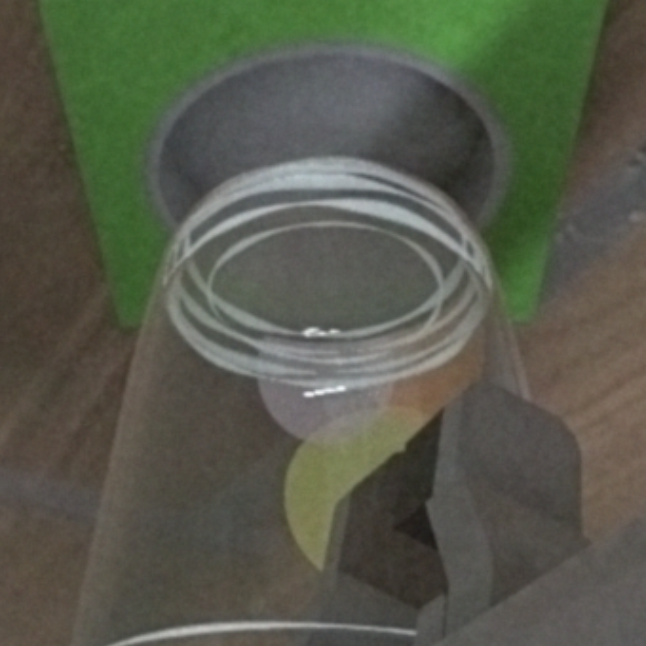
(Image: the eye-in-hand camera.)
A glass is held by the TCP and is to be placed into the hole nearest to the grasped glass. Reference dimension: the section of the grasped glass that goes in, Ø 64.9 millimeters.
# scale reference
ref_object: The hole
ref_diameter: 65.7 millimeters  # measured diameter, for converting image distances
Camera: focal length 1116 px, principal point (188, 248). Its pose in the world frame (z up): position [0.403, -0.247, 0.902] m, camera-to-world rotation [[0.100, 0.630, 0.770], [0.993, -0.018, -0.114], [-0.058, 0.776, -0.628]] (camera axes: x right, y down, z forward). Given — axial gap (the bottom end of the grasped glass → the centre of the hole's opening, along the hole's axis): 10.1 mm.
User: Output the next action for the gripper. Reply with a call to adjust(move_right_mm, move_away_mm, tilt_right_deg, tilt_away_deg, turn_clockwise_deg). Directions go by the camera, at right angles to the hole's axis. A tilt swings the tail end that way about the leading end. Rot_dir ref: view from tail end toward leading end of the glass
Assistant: adjust(0.3, -8.7, 1, 0, 0)
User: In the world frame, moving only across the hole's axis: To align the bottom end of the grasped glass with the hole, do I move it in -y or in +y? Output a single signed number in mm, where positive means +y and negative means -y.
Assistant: 0.2
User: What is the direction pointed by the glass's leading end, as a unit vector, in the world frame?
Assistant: [-0.01, 0.02, -1.00]
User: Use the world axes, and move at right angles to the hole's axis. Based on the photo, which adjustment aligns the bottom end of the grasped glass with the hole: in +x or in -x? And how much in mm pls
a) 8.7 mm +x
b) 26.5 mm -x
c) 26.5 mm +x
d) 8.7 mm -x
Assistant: d
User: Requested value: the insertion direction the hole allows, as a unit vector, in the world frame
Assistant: [0.00, 0.00, -1.00]
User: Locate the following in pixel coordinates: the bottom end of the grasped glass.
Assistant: (324, 248)
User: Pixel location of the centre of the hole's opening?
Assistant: (324, 181)
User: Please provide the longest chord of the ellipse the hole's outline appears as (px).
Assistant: 336 px
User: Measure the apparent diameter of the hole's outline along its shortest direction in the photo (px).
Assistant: 227 px
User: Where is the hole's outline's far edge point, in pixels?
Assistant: (326, 282)
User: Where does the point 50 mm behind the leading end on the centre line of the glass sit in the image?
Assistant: (324, 478)
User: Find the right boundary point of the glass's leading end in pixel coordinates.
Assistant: (470, 247)
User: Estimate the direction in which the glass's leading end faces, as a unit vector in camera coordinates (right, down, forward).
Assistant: [0.08, -0.78, 0.62]
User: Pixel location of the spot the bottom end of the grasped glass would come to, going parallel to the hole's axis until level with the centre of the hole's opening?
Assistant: (323, 210)
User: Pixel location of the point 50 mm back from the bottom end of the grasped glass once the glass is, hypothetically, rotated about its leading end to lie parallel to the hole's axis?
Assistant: (330, 477)
